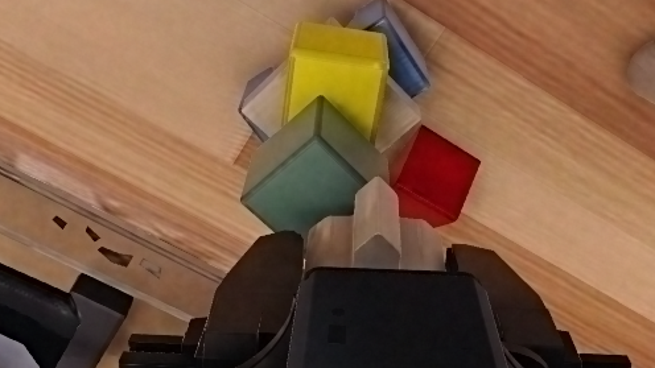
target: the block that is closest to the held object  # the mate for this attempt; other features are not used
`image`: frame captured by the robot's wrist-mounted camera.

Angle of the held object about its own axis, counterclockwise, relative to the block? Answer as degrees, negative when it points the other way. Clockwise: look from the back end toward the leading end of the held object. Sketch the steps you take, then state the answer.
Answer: Across its leading end, its midline runs from [339, 260] to [411, 205]
Matched to the block, that would run from [339, 260] to [411, 206]
So it's rolled about 0°
=> 0

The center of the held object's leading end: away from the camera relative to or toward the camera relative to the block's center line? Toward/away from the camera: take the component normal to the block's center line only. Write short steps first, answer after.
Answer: Leading end at [374, 233], block at [315, 206]
Gap along the axis ≈ 9.5 mm
Pushed straight on, it lands at [373, 214]
Its miss has a component of 6.6 px away from the camera
Scale that way ≈ 3.27 px/mm
Offset = 6.6 / 3.27 = 2.0 mm
=> Away

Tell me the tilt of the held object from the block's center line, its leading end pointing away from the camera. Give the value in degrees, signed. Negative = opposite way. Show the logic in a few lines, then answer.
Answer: Leading end at [374, 233]
10 mm back along its center line: [374, 256]
If it were straight, that would be at [375, 255]
The difference has a component of 1.4 px away from the camera
At about 3.45 px/mm, that's 1.4 / 3.45 = 0.4 mm
Its back end leans asin(0.4 / 10) = 2° that way, so its leading end points toward the camera
=> -2

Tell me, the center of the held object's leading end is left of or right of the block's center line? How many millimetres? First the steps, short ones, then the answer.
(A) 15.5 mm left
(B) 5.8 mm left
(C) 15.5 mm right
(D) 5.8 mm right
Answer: Leading end at [374, 233], block at [315, 206]
Gap along the axis ≈ 9.5 mm
Pushed straight on, it lands at [373, 214]
Its miss has a component of 58.6 px right
Scale that way ≈ 3.78 px/mm
Offset = 58.6 / 3.78 = 15.5 mm
=> C
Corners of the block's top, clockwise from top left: [236, 202], [316, 134], [393, 209], [314, 271]
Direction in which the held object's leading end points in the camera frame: [0.03, -0.51, 0.86]
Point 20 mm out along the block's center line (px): [311, 247]
